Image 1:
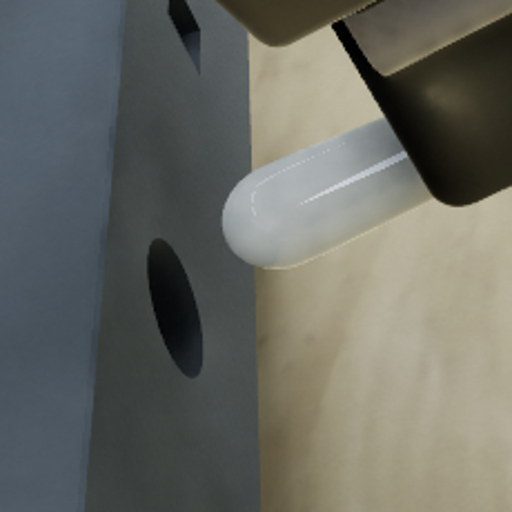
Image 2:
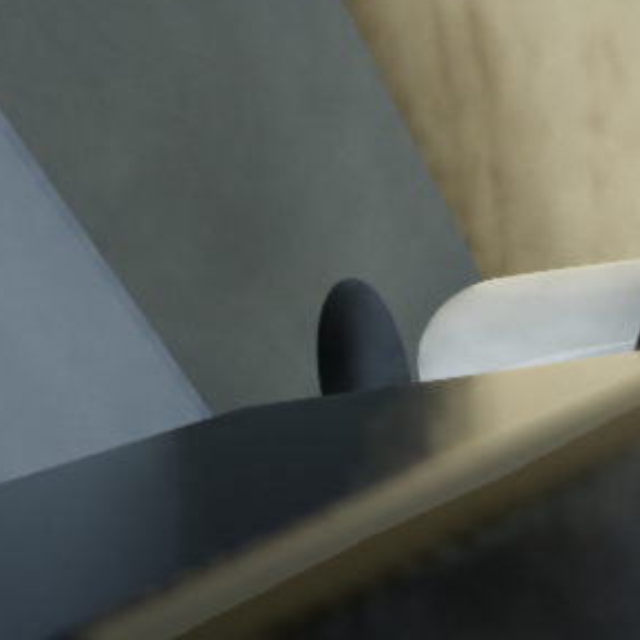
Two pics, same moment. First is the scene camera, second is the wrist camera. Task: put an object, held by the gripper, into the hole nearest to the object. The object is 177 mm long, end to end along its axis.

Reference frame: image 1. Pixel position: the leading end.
(227, 239)

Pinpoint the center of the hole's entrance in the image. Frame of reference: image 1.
(176, 307)

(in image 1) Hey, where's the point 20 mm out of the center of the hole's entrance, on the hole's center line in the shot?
(325, 265)

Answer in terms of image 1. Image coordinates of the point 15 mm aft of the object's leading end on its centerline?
(335, 190)

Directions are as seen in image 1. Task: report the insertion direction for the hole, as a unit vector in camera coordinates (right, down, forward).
[-0.92, 0.27, 0.28]

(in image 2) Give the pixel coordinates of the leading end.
(429, 372)

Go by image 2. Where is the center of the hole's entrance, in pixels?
(367, 379)

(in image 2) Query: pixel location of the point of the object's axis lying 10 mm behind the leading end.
(533, 356)

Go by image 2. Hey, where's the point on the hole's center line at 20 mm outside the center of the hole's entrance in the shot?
(575, 345)

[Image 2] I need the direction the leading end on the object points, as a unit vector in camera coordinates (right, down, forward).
[-0.88, 0.17, 0.45]

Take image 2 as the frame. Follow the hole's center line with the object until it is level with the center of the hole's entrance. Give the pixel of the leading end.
(335, 387)

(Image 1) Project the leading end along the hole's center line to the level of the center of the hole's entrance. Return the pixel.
(161, 258)

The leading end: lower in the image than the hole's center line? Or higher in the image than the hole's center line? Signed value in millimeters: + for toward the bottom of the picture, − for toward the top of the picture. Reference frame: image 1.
-6.5

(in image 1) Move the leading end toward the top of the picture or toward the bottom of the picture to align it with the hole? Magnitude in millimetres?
6.5 mm down

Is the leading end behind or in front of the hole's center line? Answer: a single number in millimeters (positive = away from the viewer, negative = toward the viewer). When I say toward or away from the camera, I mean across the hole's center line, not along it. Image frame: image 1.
-0.1

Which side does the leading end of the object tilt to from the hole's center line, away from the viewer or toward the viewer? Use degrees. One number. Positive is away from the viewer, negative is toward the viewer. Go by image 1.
0

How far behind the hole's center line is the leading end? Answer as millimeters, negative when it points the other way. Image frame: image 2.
-6.5
